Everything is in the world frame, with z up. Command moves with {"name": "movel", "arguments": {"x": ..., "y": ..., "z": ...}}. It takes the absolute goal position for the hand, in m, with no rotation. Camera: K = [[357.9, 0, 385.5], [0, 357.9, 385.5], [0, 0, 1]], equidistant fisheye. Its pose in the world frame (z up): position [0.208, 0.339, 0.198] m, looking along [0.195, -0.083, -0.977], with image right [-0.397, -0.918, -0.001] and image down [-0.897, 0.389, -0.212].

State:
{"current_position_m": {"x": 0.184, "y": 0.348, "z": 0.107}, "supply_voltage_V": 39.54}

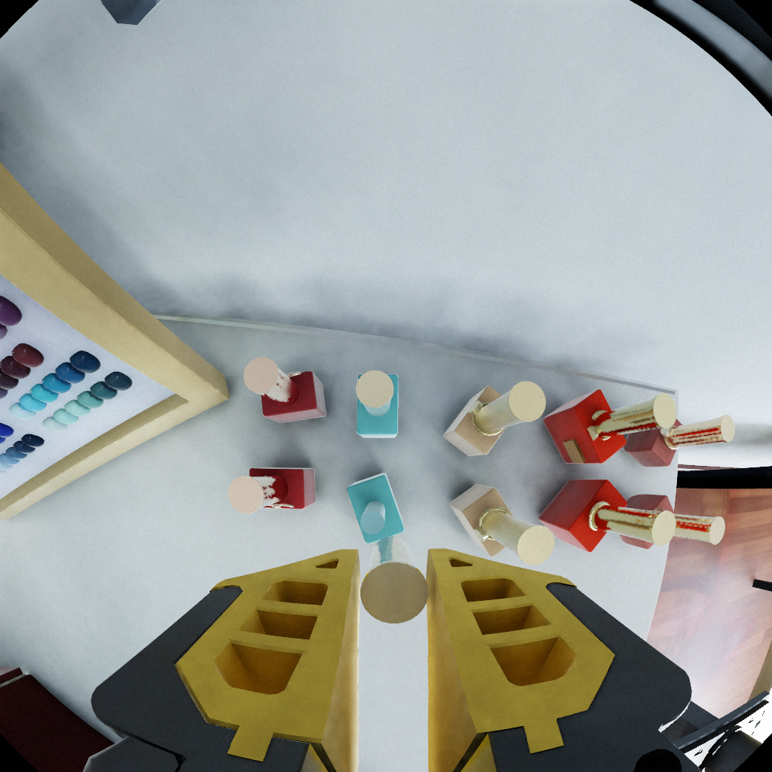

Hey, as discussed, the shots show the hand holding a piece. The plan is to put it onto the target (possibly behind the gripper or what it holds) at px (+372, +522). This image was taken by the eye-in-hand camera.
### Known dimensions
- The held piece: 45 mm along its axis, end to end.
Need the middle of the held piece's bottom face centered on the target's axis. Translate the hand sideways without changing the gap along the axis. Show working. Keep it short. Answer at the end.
Now at {"x": 0.184, "y": 0.348, "z": 0.107}
Move by {"x": 0.010, "y": 0.003, "z": 0.000}
x: 0.184 + 0.010 = 0.194
y: 0.348 + 0.003 = 0.351
z: 0.107 + 0.000 = 0.107
=> {"name": "movel", "arguments": {"x": 0.194, "y": 0.351, "z": 0.107}}
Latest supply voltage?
39.54 V
